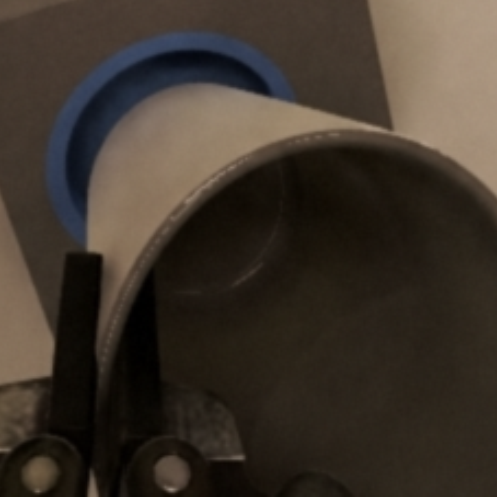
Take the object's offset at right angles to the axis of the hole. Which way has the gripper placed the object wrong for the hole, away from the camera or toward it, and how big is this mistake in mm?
Away from the camera, 6.1 mm.
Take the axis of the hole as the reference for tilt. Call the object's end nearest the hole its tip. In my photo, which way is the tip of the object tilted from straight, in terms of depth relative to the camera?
Away from the camera
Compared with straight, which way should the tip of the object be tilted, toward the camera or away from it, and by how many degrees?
Toward the camera, 20°
